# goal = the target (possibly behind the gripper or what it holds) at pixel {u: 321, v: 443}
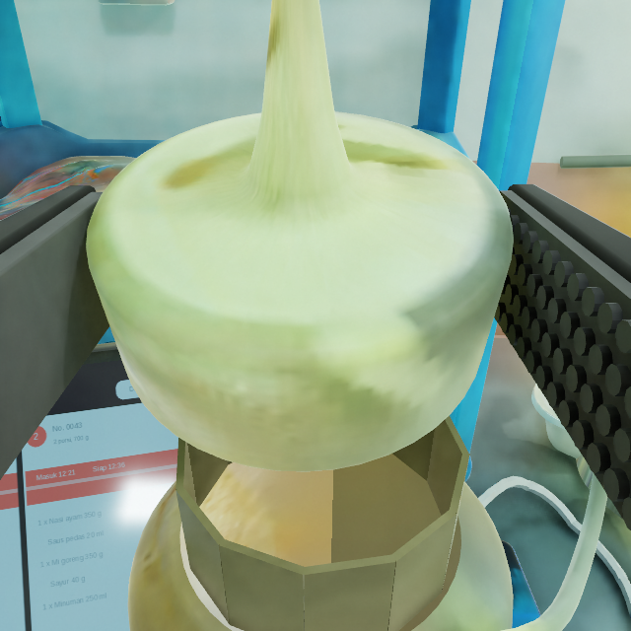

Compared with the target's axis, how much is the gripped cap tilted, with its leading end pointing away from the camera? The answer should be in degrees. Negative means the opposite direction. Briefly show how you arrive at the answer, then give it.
If it were straight, the gripped cap would be seen about 58° from end-on
It's seen about 45° from end-on
Its tail end leans 58 - 45 = 13° closer to the camera, so its leading end points farther from the camera
So: 13

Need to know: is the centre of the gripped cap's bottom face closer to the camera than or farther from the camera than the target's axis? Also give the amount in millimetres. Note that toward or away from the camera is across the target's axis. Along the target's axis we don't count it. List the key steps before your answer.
Leading end at (303, 318), target at (321, 443)
Gap along the axis ≈ 25.9 mm
Pushed straight on, it lands at (304, 424)
Its miss has a component of 19.3 px farther from the camera
Scale that way ≈ 3.45 px/mm
Offset = 19.3 / 3.45 = 5.6 mm
So: 5.6 mm farther

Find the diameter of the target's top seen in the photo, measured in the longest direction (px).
292

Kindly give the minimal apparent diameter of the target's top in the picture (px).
215

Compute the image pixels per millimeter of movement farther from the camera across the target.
3.6

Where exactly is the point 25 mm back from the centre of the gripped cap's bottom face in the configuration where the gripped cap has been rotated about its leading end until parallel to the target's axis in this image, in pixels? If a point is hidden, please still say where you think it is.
(301, 188)
